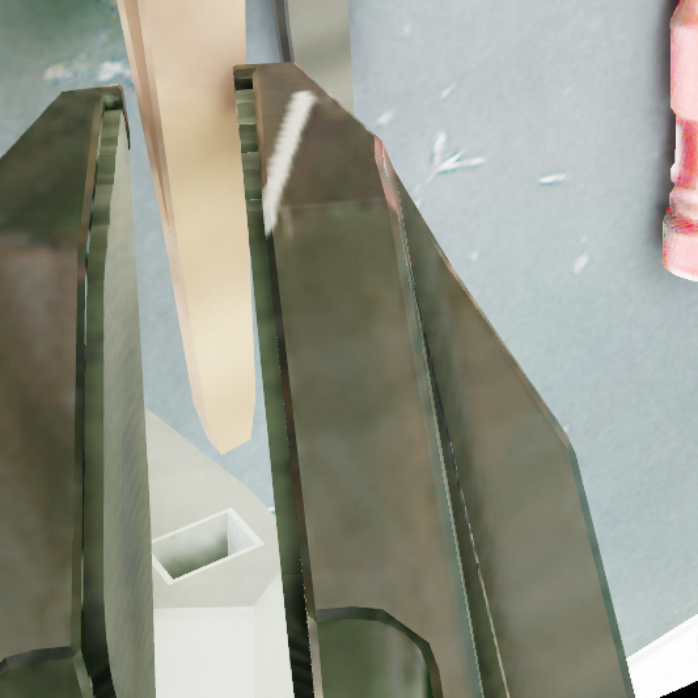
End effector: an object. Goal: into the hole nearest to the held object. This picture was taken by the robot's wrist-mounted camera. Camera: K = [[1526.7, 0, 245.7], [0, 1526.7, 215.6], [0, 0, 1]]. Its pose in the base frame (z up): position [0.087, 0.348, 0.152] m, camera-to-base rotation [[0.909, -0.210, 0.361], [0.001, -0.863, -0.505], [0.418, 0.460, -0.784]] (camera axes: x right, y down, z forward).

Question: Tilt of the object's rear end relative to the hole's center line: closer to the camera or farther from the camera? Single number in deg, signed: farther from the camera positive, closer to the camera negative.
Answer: -11

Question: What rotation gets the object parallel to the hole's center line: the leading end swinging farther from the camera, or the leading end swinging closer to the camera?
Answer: Closer

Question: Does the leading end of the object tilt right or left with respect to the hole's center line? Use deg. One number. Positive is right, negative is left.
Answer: 4

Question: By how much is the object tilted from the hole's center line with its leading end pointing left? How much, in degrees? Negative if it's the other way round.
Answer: -4

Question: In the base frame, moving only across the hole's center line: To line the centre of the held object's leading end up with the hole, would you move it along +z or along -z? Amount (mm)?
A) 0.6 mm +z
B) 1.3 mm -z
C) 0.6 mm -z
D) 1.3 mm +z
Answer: D

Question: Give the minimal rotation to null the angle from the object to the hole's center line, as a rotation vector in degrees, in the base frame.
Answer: [-9, 0, -8]

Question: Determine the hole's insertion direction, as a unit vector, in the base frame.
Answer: [0.00, -1.00, 0.00]

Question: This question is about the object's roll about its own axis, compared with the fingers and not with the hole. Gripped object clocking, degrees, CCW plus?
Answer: +29°

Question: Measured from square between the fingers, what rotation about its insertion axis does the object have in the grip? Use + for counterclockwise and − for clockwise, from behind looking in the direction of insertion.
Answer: 29°

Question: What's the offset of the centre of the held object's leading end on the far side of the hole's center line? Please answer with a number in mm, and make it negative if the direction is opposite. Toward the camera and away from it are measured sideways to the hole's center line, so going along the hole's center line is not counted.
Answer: 2.6

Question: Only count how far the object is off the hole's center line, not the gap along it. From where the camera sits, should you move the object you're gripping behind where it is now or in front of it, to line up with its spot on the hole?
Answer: In front

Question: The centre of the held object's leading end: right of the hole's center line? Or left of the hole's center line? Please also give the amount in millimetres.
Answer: 2.8 mm right

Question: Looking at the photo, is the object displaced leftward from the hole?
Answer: No

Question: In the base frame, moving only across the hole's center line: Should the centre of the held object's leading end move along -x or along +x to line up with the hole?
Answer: -x

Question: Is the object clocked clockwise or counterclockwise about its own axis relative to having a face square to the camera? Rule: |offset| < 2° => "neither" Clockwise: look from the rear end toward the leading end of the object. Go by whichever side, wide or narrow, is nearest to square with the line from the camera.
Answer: Counterclockwise
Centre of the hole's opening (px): x=201, y=545
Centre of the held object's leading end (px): x=229, y=439
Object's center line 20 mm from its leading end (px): x=211, y=286
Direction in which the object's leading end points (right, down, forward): [0.07, 0.75, 0.66]
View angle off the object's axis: 40°
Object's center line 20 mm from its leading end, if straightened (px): x=228, y=257
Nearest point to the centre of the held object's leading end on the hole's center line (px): x=199, y=457
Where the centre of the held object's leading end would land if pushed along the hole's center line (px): x=229, y=526
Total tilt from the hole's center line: 12°
